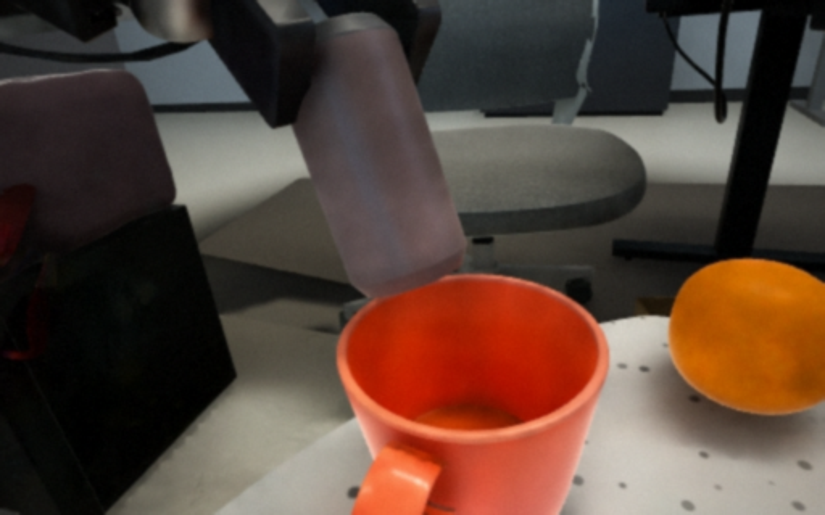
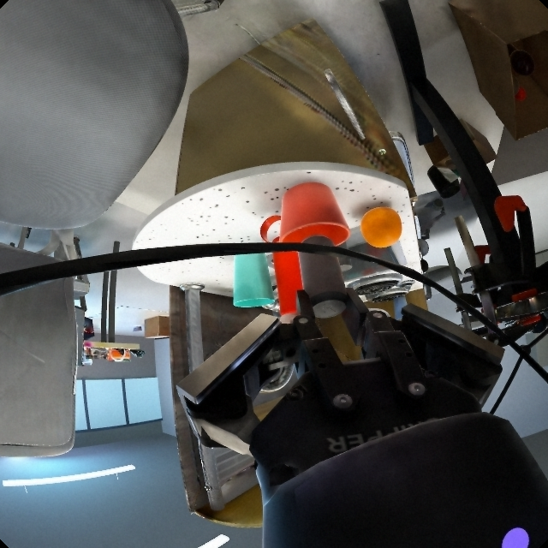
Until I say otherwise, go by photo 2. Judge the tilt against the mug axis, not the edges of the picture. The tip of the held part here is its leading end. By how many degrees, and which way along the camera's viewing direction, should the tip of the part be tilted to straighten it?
21° toward the camera
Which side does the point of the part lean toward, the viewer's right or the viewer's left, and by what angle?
The viewer's left, 2°
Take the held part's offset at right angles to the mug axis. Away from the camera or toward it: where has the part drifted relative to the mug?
Toward it
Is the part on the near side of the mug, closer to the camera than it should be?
Yes
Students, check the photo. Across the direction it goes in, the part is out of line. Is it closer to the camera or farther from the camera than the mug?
Closer
